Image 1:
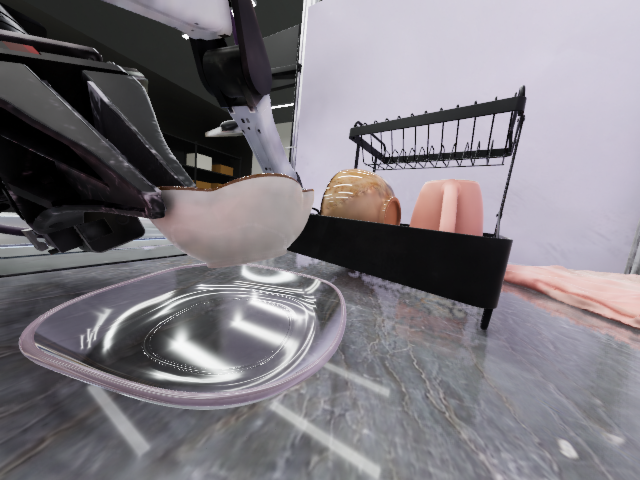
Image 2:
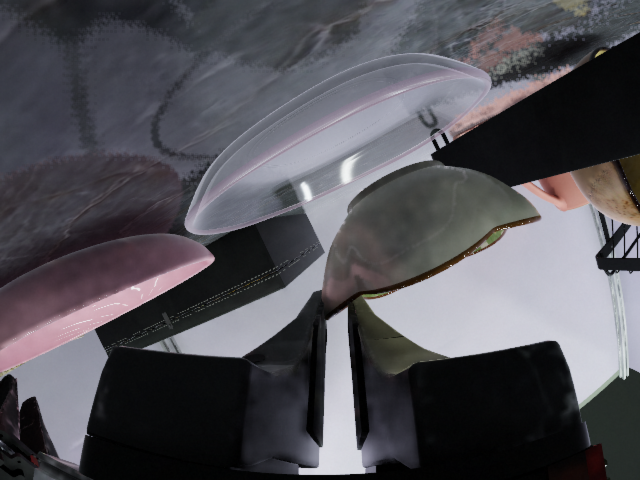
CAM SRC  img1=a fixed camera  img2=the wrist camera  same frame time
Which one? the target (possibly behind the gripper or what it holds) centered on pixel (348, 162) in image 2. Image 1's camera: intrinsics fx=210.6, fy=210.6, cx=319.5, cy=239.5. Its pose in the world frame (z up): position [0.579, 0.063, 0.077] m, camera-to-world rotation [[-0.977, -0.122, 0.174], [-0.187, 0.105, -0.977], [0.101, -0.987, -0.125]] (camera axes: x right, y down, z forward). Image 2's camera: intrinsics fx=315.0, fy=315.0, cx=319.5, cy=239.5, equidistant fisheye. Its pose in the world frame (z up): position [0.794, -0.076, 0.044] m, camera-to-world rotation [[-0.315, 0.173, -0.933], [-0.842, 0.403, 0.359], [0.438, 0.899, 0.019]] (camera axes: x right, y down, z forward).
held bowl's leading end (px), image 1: (249, 259)
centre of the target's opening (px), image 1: (230, 296)
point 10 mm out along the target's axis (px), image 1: (231, 280)
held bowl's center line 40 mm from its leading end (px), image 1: (239, 200)
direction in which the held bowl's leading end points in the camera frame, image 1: [0.15, 0.99, 0.04]
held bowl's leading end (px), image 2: (396, 189)
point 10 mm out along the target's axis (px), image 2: (358, 181)
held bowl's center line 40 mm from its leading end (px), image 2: (434, 268)
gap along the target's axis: 20.8 mm
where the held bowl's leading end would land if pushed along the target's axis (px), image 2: (375, 149)
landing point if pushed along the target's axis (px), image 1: (247, 289)
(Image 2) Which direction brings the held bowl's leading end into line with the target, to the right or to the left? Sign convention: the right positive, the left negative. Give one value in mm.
-14.1
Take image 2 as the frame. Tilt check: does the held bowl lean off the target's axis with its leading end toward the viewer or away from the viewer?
away
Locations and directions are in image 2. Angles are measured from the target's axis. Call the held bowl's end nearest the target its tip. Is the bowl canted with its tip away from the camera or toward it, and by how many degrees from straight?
Tip away from the camera, 15°
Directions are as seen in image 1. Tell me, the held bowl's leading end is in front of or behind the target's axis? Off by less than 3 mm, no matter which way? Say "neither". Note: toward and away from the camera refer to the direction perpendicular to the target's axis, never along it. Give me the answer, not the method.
behind
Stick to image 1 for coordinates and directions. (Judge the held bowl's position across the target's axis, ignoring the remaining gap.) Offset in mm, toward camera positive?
-10.1 mm
